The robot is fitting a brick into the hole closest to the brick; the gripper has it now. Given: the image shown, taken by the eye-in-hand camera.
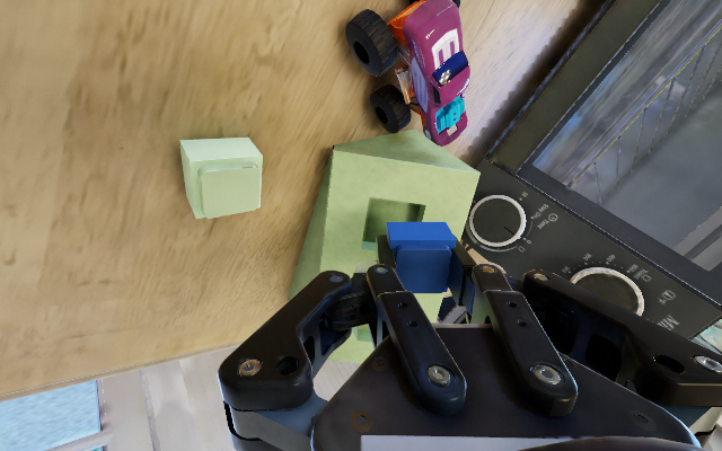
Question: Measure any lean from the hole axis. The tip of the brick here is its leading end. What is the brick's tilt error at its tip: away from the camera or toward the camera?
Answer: The tip is off by 5° toward the camera.

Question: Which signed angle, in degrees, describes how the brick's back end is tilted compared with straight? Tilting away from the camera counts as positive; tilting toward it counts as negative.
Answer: +5°

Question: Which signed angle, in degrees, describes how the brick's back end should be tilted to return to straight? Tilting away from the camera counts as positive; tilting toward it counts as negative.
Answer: -5°

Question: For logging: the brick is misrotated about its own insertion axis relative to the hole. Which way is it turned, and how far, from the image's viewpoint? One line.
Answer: counterclockwise 8 degrees

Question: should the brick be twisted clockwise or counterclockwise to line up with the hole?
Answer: clockwise

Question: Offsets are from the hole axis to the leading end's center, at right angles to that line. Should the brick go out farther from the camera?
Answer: No

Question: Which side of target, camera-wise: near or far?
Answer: Far.

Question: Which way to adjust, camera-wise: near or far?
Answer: Near.

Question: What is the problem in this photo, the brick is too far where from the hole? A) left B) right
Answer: B

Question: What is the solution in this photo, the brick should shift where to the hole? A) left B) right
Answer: A
